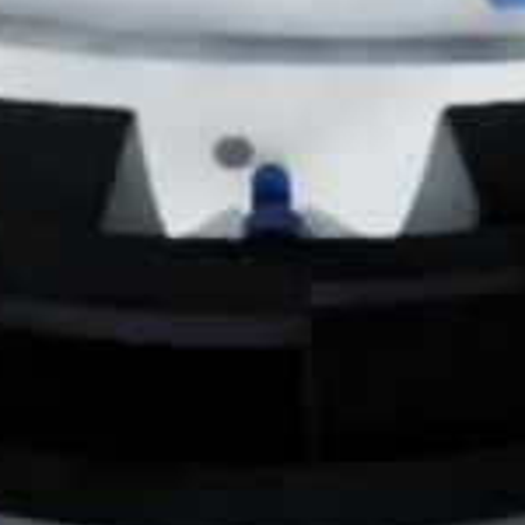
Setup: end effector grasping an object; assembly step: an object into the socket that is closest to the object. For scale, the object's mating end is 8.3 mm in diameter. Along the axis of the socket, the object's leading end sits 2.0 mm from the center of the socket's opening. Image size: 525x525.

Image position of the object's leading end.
(271, 177)

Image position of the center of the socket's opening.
(233, 152)

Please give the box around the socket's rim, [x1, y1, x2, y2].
[212, 136, 254, 169]

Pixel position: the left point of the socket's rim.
(212, 153)

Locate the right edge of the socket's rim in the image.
(254, 152)

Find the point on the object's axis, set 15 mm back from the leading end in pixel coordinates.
(272, 214)

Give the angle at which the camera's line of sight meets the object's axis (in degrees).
32°

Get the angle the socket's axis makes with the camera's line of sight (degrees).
32°

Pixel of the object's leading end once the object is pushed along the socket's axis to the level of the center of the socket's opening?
(270, 172)

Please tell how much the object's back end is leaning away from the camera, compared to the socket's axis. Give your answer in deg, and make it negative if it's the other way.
-2

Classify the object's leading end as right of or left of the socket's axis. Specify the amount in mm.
Right, 8.1 mm

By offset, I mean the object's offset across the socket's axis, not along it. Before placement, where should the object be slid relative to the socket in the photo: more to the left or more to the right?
It should be slid more to the left.

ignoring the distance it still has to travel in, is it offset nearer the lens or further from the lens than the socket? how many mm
further from the lens, 5.6 mm

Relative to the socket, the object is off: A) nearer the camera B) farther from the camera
B

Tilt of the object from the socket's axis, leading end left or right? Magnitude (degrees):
Right, 1°

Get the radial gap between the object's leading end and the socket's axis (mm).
9.9 mm
